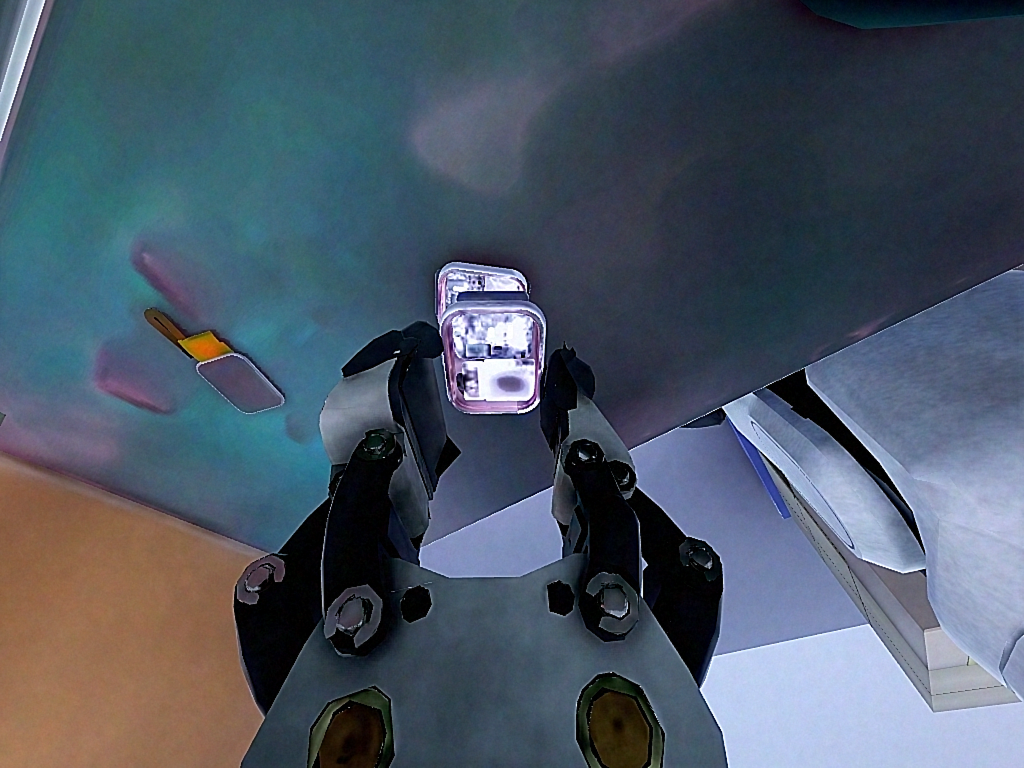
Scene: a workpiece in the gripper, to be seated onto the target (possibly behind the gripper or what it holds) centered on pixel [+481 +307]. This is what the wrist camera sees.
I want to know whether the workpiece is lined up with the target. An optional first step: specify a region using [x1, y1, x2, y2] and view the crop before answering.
[340, 190, 600, 450]
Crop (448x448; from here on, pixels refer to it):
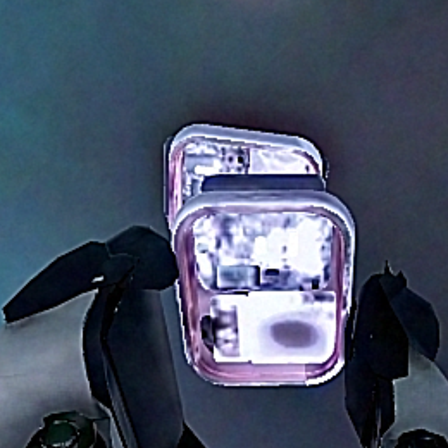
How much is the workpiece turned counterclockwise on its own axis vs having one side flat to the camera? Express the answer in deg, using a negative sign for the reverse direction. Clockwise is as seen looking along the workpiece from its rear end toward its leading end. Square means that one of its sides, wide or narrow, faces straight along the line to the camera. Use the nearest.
5
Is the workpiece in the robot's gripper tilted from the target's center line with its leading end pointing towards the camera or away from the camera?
Away
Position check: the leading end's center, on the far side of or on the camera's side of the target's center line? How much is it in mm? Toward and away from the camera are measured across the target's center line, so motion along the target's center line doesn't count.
4 mm to the camera's side
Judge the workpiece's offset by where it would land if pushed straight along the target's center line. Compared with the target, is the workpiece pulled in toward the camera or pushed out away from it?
Pulled in
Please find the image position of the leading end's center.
(266, 277)
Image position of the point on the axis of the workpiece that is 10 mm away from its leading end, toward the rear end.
(265, 298)
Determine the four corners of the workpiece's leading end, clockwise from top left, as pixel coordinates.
(183, 172), (342, 171), (334, 363), (204, 364)
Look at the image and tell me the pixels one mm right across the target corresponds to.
3.3
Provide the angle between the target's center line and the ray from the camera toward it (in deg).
25
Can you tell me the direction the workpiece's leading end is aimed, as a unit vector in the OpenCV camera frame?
[-0.02, -0.54, 0.84]
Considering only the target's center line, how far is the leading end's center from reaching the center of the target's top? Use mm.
48 mm
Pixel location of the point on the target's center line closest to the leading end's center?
(232, 290)
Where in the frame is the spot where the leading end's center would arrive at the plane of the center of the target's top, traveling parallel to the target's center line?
(269, 191)
